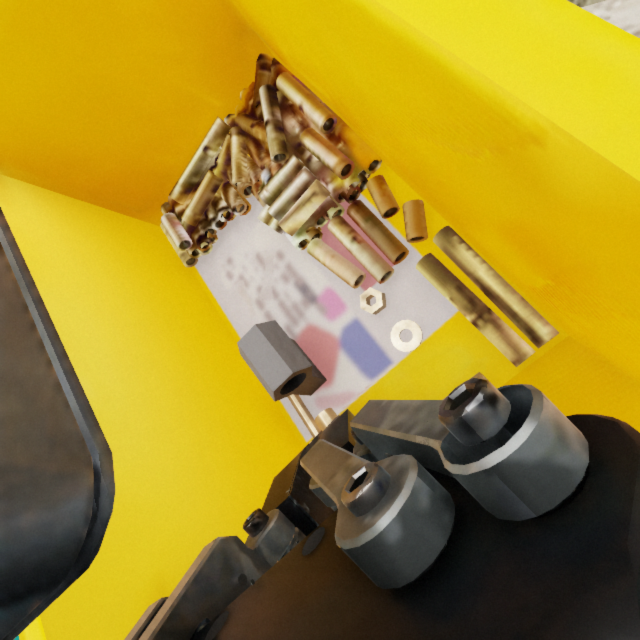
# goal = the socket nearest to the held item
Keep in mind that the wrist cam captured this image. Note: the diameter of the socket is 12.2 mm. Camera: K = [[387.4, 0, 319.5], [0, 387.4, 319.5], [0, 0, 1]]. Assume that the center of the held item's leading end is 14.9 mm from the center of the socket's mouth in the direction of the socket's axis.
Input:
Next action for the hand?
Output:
Swing the held item's back end 8° to the far side, pivoting on its leading end. Move the held item 2 mm left and 8 mm to the near side. Then slide it straight in.
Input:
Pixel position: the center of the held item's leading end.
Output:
(323, 415)
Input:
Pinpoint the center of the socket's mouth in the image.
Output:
(293, 383)
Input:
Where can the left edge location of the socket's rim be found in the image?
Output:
(280, 394)
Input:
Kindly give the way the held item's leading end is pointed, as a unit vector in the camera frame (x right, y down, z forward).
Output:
[-0.57, -0.64, 0.52]
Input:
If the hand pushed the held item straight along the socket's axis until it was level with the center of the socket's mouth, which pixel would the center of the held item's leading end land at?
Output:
(301, 386)
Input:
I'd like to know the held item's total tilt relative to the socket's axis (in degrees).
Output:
8°
